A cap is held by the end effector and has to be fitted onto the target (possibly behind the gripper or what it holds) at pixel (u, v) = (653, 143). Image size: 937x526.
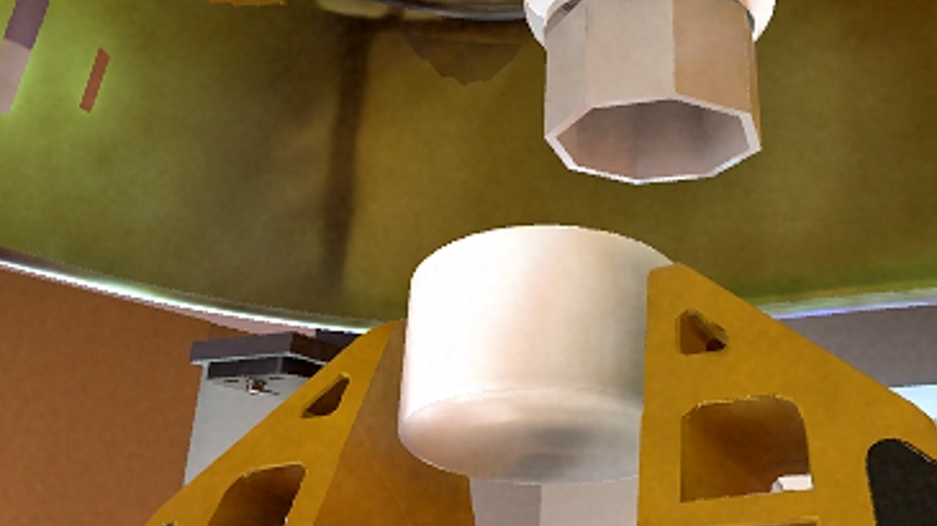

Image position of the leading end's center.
[547, 291]

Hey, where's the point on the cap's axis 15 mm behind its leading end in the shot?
[547, 406]

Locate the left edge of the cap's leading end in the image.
[412, 293]

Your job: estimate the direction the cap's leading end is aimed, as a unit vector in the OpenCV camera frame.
[0.02, -0.83, 0.55]

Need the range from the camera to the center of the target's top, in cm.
13.1 cm

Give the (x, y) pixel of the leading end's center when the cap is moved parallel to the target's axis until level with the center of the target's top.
[552, 139]

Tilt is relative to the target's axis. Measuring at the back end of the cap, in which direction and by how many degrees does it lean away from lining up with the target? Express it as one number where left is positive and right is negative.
-1.9°

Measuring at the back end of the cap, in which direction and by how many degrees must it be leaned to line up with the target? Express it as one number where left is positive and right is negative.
+1.9°

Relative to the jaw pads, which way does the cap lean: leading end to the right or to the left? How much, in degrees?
Left, 0.1°

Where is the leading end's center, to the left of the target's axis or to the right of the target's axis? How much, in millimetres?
Left, 13.6 mm

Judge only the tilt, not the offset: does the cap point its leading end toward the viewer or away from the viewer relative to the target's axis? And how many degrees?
Away, 10.4°

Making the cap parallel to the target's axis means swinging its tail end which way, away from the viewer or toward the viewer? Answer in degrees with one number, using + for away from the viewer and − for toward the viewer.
10.4

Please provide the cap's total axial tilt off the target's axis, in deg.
10.6°
